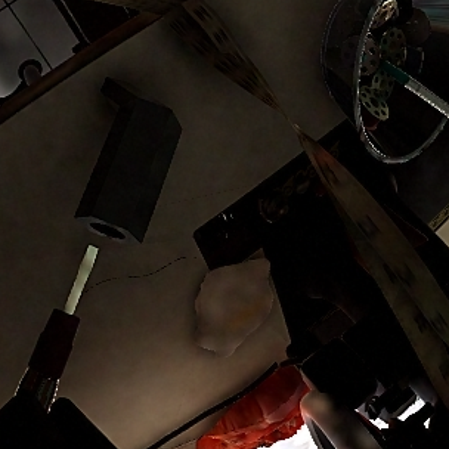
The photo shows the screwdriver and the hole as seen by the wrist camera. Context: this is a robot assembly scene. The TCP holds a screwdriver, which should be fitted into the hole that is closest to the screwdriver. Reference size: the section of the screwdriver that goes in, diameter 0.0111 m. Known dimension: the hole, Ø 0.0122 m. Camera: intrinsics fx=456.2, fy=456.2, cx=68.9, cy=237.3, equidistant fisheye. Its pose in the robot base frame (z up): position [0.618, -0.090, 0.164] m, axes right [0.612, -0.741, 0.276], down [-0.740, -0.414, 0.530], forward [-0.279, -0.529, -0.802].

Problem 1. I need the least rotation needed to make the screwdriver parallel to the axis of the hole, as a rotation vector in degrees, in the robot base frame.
[-1, 3, -2]

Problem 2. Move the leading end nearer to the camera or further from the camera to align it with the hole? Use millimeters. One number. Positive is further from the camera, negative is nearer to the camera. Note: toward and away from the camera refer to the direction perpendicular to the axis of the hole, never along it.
2

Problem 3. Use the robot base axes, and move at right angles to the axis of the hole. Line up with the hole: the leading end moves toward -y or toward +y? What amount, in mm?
-y, 3 mm

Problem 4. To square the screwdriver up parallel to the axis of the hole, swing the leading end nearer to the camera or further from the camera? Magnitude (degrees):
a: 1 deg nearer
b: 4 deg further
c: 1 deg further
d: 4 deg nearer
b
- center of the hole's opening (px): (107, 230)
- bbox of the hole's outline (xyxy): [89, 222, 125, 238]
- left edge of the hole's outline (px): (89, 223)
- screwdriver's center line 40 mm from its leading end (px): (46, 366)
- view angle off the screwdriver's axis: 83 deg
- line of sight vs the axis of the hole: 77 deg
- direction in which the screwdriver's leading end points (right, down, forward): [0.37, -0.92, 0.12]
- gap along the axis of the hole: 7 mm
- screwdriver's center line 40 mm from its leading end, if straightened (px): (45, 367)
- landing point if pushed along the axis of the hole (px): (101, 227)
